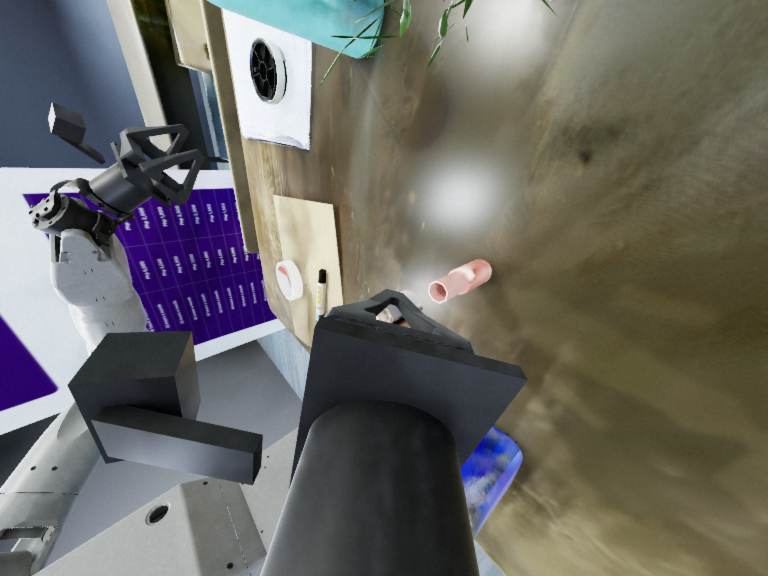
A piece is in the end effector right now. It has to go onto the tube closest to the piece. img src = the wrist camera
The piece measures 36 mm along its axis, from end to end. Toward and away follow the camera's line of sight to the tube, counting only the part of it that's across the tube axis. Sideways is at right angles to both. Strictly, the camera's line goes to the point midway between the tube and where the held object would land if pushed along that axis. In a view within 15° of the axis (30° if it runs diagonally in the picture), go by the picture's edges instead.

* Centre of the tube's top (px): (437, 292)
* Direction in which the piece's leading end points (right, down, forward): [0.65, -0.22, 0.73]
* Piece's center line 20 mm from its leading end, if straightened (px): (390, 315)
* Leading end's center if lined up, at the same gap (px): (410, 305)
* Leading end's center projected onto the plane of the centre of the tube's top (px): (436, 292)
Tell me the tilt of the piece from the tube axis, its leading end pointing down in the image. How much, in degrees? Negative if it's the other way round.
+1
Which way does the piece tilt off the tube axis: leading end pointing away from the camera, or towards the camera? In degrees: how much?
7° away
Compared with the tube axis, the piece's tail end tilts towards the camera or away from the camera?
Towards
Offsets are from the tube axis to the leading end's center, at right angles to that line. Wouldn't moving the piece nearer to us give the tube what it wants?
Yes
